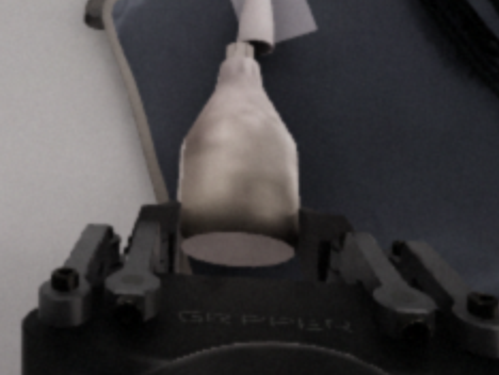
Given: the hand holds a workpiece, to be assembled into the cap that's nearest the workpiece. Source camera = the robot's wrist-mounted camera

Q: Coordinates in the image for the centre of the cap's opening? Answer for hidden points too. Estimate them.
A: (255, 47)

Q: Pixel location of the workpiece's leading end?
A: (240, 49)

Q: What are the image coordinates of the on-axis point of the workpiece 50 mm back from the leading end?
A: (238, 157)

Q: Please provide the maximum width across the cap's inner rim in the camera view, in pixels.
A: 31 px

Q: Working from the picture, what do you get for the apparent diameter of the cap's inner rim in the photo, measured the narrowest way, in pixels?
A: 14 px

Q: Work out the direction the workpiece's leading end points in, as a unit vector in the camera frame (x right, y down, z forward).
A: [0.09, -0.83, 0.55]

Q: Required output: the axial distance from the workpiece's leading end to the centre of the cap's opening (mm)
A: 2.6 mm

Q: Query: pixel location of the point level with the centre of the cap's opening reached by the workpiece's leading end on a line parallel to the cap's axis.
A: (240, 44)

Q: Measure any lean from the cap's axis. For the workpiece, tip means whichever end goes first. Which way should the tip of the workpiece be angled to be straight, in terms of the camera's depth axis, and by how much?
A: Toward the camera, 8.1°

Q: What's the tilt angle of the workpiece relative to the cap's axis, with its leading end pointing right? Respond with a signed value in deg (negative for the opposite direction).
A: -2.7

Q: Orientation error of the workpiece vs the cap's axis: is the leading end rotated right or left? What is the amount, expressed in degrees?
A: left, 2.7°

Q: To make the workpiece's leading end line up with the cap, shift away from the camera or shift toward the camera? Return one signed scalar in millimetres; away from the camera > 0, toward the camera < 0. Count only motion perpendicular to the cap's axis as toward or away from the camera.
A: 2.4

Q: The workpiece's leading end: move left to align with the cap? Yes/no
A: no
